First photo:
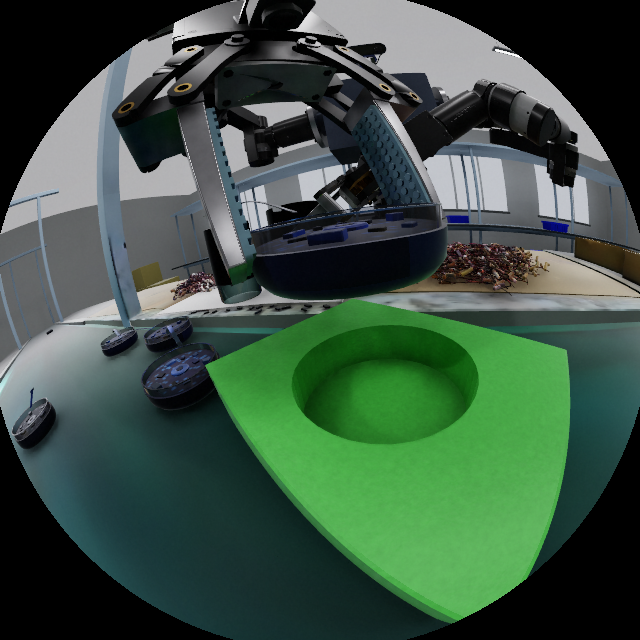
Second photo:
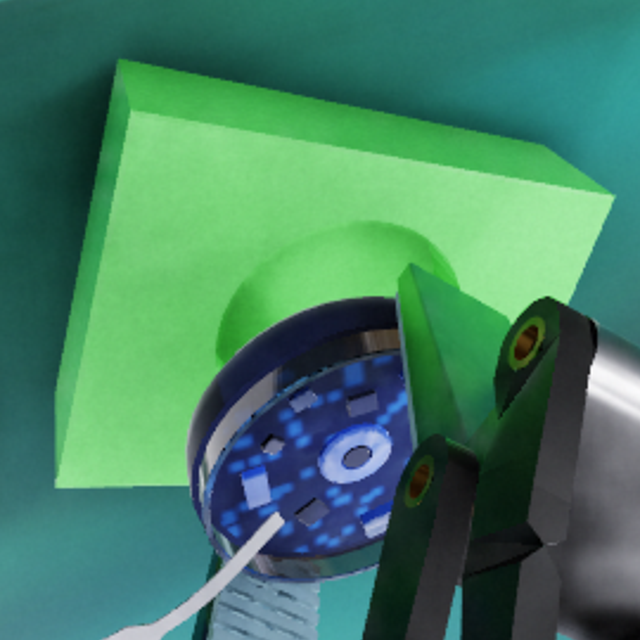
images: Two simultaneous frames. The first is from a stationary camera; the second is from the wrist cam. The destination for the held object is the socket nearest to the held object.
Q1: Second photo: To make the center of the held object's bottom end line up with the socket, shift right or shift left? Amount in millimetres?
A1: Right, 9.7 mm
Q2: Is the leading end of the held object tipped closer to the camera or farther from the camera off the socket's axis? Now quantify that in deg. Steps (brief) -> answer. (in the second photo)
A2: Leading end at (333, 404)
30 mm back along its center line: (382, 514)
If it were straight, that would be at (380, 506)
The difference has a component of 8.9 px farther from the camera
At about 3.52 px/mm, that's 8.9 / 3.52 = 2.5 mm
Its back end leans asin(2.5 / 30) = 5° that way, so its leading end points closer to the camera
Answer: Closer, 5 degrees
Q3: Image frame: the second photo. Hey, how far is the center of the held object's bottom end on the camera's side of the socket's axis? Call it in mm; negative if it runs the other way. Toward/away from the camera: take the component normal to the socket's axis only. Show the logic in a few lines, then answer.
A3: The second photo: leading end at (333, 404), socket at (344, 335)
The first photo: leading end at (351, 268), socket at (385, 365)
Let g be the gap along the axis, d the offset away from the second photo's camera, and s the offset to the right in the second photo
s ≈ -9.7 mm
In the second photo it looks 11.8 mm out along the axis: 0.64 g + 0.77 d + 0.03 s = 11.8
In the first photo it looks 33.5 mm out along the axis: 0.81 g - 0.58 d + 0.01 s = 33.5
Solving: g = 33.1 mm, d = -11.8 mm
Answer: +11.8
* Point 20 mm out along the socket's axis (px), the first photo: (383, 314)
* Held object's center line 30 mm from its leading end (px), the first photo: (337, 183)
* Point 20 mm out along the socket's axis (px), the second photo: (370, 382)
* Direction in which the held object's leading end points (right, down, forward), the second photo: [-0.35, -0.51, 0.79]
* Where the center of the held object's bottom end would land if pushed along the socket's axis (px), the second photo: (295, 321)
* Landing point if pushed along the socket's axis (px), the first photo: (360, 349)
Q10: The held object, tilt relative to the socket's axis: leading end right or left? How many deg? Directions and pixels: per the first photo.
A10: Right, 1 degree
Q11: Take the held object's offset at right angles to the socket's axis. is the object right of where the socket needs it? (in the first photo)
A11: no
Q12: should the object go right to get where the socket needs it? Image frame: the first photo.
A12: yes
